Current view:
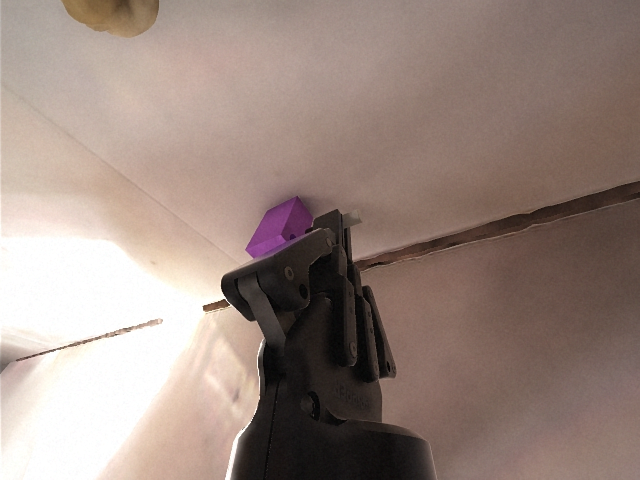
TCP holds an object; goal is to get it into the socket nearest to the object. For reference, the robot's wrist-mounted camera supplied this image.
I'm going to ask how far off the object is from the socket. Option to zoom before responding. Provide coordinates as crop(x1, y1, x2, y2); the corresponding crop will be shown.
crop(240, 200, 340, 300)
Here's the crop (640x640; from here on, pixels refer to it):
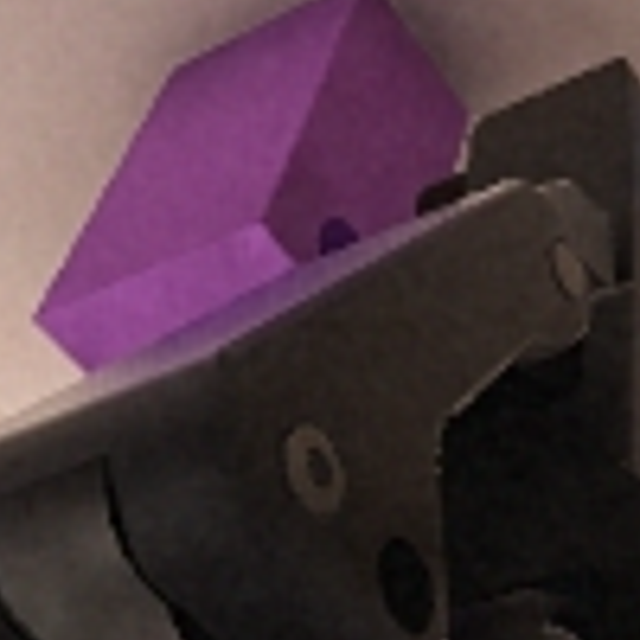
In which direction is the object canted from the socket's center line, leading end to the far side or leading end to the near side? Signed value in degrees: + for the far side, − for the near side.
0
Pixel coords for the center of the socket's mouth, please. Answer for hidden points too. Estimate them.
[345, 257]
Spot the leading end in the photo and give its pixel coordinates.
[437, 225]
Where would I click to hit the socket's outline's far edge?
[366, 249]
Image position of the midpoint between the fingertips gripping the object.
[585, 142]
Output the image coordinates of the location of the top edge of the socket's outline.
[329, 217]
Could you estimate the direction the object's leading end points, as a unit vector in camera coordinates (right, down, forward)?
[-0.84, 0.32, 0.44]
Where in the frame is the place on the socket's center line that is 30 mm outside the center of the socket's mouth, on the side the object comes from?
[542, 179]
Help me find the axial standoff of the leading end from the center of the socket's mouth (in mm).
16 mm
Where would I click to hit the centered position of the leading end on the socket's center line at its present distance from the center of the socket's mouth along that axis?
[447, 217]
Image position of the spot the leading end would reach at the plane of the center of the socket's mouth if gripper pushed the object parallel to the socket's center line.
[334, 265]
